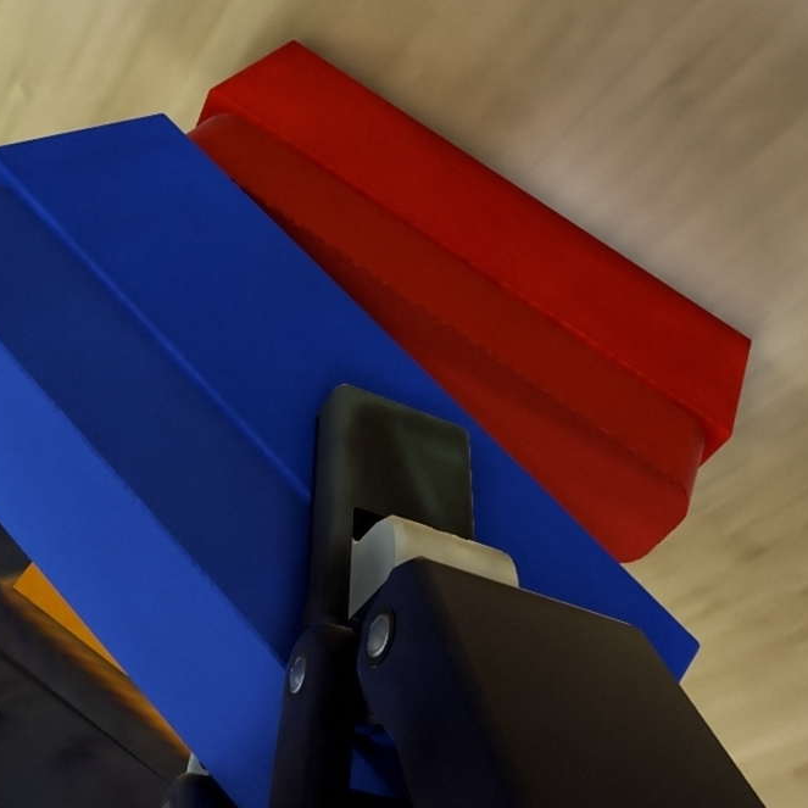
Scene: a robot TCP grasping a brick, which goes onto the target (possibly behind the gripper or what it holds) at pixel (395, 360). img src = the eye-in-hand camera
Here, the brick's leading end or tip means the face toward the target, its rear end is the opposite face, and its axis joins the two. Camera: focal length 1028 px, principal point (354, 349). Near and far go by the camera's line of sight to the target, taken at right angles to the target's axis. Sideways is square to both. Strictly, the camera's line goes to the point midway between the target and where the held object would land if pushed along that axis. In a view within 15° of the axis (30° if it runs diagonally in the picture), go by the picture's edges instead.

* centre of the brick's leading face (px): (366, 413)
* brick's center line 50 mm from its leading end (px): (162, 547)
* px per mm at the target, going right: 5.1
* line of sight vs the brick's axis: 42 deg
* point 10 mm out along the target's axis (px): (375, 387)
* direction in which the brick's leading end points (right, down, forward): [0.57, -0.32, 0.76]
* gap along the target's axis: 23.8 mm
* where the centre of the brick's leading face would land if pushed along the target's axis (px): (415, 345)

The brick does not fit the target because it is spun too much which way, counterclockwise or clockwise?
clockwise

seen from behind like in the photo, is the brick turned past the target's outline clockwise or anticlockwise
clockwise

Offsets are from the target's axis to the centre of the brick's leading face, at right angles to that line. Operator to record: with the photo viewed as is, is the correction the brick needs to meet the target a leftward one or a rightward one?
Leftward

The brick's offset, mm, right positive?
1.4 mm

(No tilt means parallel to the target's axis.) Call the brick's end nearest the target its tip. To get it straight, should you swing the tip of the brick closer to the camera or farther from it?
closer

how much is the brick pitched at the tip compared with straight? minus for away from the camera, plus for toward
-2°

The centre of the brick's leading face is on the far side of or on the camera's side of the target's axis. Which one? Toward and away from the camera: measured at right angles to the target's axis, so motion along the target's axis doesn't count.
camera's side

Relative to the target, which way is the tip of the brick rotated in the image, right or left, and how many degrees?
Right, 14 degrees

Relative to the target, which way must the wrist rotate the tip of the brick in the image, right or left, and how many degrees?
Left, 14 degrees
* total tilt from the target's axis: 14 deg
